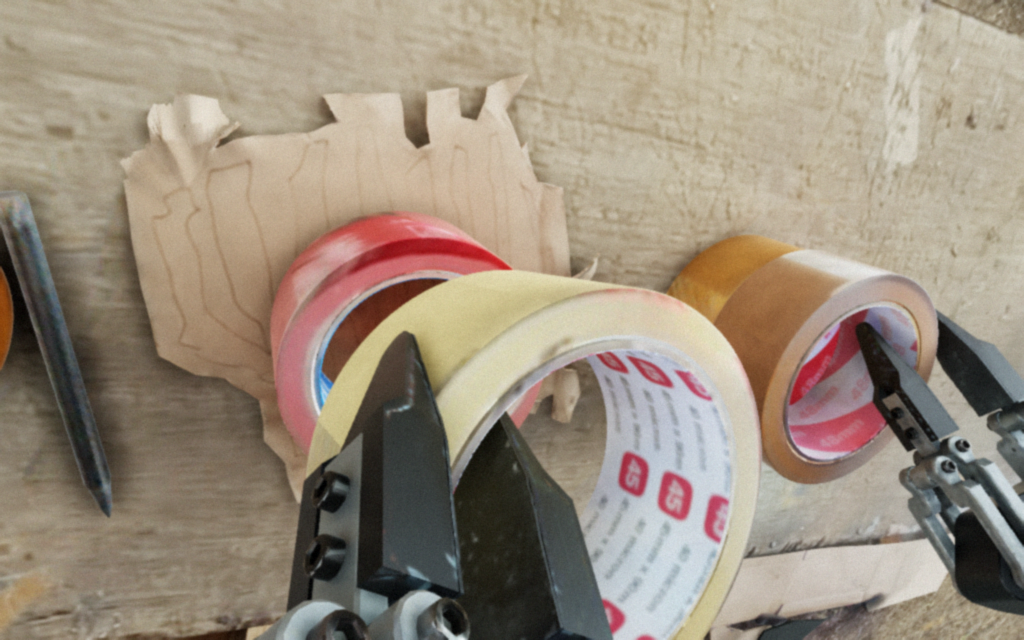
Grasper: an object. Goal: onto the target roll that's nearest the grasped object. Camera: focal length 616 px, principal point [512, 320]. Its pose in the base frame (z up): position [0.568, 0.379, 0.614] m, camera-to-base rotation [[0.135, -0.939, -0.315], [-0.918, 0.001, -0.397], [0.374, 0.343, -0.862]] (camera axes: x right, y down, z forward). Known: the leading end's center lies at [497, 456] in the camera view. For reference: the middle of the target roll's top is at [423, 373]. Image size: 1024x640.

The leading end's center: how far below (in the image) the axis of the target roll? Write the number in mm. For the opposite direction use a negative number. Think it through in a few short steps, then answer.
Leading end at [497, 456], target roll at [423, 373]
Gap along the axis ≈ 69.4 mm
Pushed straight on, it lands at [430, 355]
Its miss has a component of 16.5 px up in the image
Scale that way ≈ 2.46 px/mm
Offset = 16.5 / 2.46 = 6.7 mm
Answer: -6.7
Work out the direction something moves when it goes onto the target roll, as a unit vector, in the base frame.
[0.00, 0.00, -1.00]
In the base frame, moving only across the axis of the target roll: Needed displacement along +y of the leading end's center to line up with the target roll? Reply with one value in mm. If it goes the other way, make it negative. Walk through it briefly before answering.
Move right ≈ -3.1 mm, along [0.15, -0.99, 0.00]
Move down in the image ≈ 6.7 mm, along [-0.99, -0.15, 0.00]
y: -3.1 × -0.99 + 6.7 × -0.15 = 2.1 mm
Answer: 2.1
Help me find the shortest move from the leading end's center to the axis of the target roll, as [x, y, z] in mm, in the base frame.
[-7.1, 2.1, 0.0]
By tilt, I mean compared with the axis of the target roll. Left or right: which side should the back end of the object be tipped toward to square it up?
Left
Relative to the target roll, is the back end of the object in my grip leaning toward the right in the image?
Yes
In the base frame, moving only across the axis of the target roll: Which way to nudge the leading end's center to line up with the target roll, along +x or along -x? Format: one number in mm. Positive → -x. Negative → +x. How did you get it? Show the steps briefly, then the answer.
Move right ≈ -3.1 mm, along [0.15, -0.99, 0.00]
Move down in the image ≈ 6.7 mm, along [-0.99, -0.15, 0.00]
x: -3.1 × 0.15 + 6.7 × -0.99 = -7.1 mm
Answer: 7.1
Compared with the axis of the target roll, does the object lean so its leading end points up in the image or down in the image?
Down
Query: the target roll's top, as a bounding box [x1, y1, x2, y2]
[275, 237, 547, 491]
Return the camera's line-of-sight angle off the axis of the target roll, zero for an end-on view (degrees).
29°
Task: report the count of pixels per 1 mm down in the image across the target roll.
2.4
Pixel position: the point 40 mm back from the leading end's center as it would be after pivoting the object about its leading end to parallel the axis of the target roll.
[563, 556]
